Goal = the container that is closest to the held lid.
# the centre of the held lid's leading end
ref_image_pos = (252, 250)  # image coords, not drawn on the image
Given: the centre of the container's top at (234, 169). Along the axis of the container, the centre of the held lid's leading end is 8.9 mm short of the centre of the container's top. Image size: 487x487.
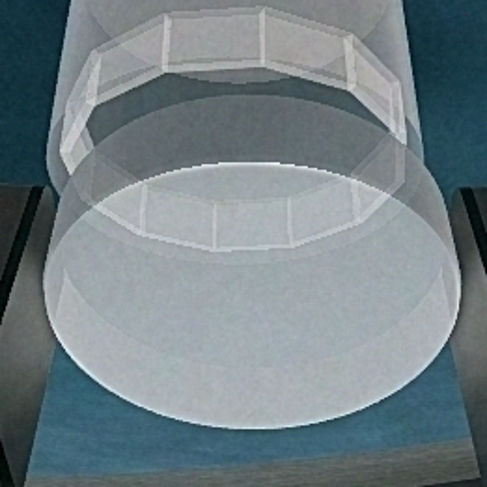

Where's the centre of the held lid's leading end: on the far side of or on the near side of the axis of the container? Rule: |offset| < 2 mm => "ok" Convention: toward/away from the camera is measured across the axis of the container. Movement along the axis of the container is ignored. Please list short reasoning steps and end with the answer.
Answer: Leading end at (252, 250), container at (234, 169)
Gap along the axis ≈ 8.9 mm
Pushed straight on, it lands at (251, 195)
Its miss has a component of 26.6 px to the far side
Scale that way ≈ 3.82 px/mm
Offset = 26.6 / 3.82 = 7.0 mm
Answer: far side

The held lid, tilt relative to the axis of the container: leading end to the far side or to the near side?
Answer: far side
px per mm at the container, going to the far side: 4.0
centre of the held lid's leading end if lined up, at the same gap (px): (234, 225)
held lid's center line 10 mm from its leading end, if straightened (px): (253, 316)
